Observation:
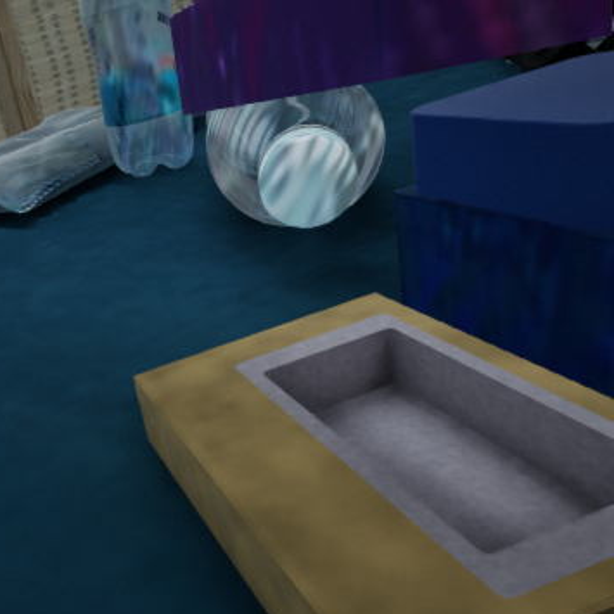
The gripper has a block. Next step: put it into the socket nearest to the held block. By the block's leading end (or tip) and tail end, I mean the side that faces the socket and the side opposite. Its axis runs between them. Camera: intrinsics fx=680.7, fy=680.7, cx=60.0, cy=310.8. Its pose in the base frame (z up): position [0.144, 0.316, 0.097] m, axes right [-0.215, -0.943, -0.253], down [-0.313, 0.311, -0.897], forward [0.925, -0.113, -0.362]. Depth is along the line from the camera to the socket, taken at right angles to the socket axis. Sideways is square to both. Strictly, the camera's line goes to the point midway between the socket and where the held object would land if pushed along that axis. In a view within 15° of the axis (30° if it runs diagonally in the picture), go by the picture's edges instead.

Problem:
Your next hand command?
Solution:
Tilt the block's tail end 8° toward the camera, pivoting on its leading end. Move the block 8.2 mm right and 3.2 mm toward the camera. Then guide it straight in.
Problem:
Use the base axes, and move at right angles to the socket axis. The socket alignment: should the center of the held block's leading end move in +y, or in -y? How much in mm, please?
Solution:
4.9 mm -y
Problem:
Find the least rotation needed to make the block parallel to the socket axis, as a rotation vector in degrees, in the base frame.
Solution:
[-5, -6, 0]
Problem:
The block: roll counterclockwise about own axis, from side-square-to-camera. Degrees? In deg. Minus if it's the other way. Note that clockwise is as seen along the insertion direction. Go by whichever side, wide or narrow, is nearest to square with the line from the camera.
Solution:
33
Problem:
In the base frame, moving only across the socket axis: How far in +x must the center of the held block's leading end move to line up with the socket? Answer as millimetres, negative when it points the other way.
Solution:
-7.3
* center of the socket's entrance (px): (426, 412)
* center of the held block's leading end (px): (344, 85)
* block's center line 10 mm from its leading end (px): (339, 18)
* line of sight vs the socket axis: 57°
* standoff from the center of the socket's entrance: 59.7 mm
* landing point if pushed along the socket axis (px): (376, 403)
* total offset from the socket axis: 8.8 mm
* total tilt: 8°
